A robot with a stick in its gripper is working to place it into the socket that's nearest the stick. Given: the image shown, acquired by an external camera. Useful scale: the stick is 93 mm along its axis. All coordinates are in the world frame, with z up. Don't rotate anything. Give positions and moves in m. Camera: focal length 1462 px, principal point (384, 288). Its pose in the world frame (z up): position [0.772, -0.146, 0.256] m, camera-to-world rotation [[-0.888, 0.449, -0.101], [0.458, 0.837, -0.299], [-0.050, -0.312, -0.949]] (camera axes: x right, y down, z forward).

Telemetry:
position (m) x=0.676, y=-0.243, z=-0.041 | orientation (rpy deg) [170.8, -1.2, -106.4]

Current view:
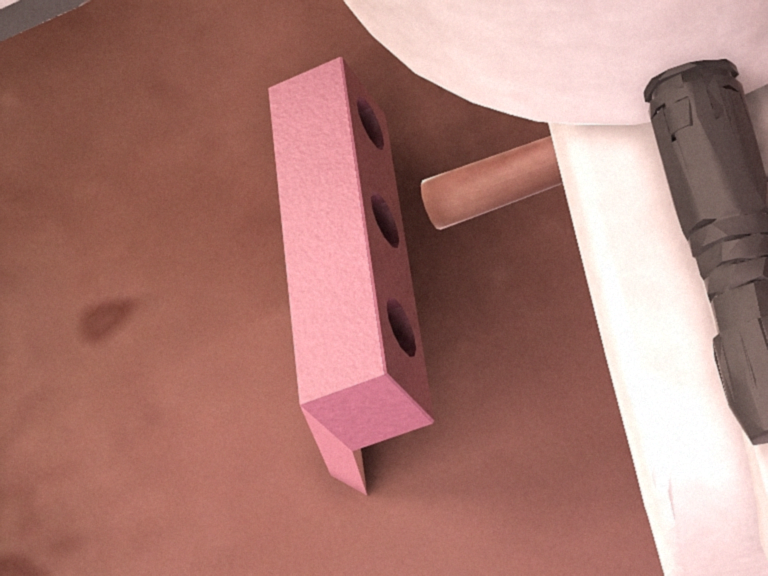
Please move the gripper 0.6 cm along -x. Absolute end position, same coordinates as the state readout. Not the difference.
x=0.670, y=-0.243, z=-0.041
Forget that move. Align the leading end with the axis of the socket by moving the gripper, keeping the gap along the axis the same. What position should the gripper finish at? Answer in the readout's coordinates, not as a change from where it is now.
x=0.676, y=-0.244, z=-0.040
